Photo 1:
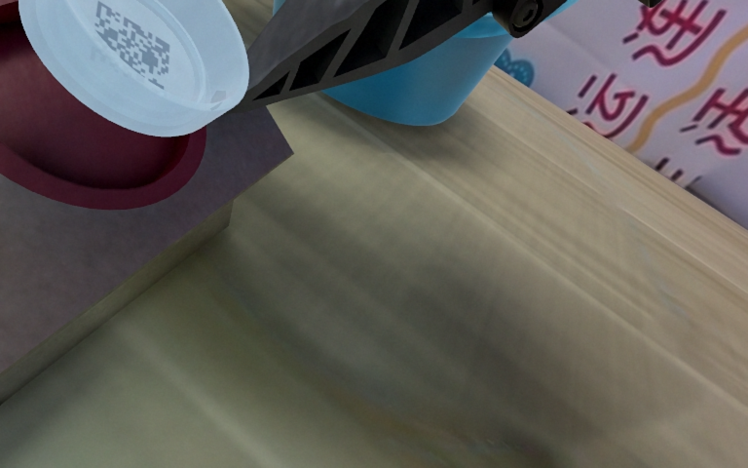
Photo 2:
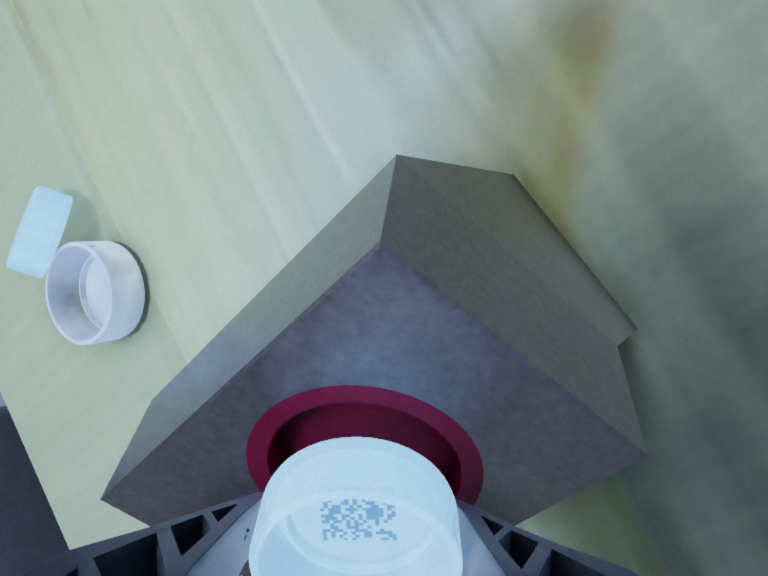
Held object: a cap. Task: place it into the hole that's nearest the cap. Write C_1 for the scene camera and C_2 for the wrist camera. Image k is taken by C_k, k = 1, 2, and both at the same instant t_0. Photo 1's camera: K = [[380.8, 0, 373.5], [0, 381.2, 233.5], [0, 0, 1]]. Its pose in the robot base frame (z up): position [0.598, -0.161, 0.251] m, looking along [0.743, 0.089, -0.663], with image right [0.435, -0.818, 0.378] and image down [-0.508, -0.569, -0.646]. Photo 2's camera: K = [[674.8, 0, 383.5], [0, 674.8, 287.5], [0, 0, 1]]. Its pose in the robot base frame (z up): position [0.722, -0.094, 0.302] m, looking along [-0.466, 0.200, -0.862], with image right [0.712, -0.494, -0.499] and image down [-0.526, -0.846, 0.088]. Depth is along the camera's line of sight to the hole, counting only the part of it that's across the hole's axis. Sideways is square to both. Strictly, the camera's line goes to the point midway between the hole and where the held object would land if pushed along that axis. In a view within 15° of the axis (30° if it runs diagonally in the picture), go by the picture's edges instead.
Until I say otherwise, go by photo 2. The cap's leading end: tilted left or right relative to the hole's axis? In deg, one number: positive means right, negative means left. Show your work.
Leading end at (359, 506)
10 mm back along its center line: (356, 556)
If it were straight, that would be at (351, 560)
The difference has a component of 3.8 px right
At about 6.43 px/mm, that's 3.8 / 6.43 = 0.6 mm
Its rear end leans asin(0.6 / 10) = 3° that way, so its leading end points left
So: -3
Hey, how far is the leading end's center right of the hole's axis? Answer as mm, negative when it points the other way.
+0.3
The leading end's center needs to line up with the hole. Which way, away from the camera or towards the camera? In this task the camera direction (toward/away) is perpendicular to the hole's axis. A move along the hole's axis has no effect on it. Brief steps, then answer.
Photo 2: leading end at (359, 506), hole at (363, 471)
Photo 1: leading end at (131, 54), hole at (98, 97)
Let g be the gap along the axis, d the offset away from photo 2's camera, and s the offset to the right in photo 2
s ≈ 0.3 mm
In photo 2 it looks 5.6 mm out along the axis: 0.78 g + 0.62 d = 5.6
In photo 1 it looks 9.8 mm out along the axis: 0.52 g - 0.83 d + 0.22 s = 9.8
Solving: g = 11.0 mm, d = -4.8 mm
So: Away
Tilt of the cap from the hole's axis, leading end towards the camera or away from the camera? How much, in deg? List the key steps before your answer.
Leading end at (359, 506)
10 mm back along its center line: (356, 556)
If it were straight, that would be at (351, 560)
The difference has a component of 4.7 px towards the camera
At about 3.65 px/mm, that's 4.7 / 3.65 = 1.3 mm
Its rear end leans asin(1.3 / 10) = 7° that way, so its leading end points away from the camera
So: Away, 7°
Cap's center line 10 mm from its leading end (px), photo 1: (162, 25)
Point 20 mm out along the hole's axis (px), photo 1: (144, 51)
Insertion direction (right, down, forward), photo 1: [-0.80, 0.17, 0.58]
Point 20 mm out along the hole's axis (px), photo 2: (348, 571)
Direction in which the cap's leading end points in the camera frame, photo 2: [0.02, -0.48, 0.88]
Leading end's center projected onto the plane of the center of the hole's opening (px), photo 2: (367, 455)
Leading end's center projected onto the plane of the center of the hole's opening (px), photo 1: (107, 79)
